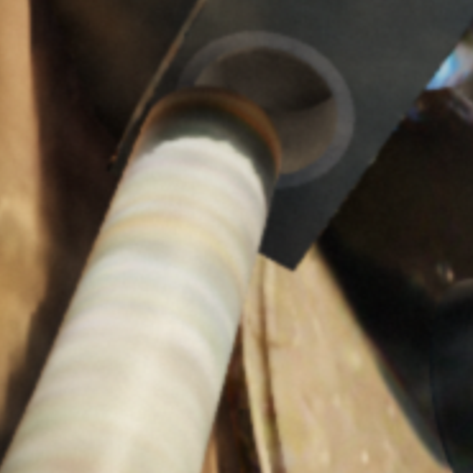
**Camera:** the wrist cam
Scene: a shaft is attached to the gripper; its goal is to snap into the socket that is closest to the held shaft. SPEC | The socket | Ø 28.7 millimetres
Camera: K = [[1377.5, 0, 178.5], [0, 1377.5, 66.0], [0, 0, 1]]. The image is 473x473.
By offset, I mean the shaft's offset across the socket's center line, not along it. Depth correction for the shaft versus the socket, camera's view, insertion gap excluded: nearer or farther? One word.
nearer
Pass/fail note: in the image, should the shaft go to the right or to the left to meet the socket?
To the right
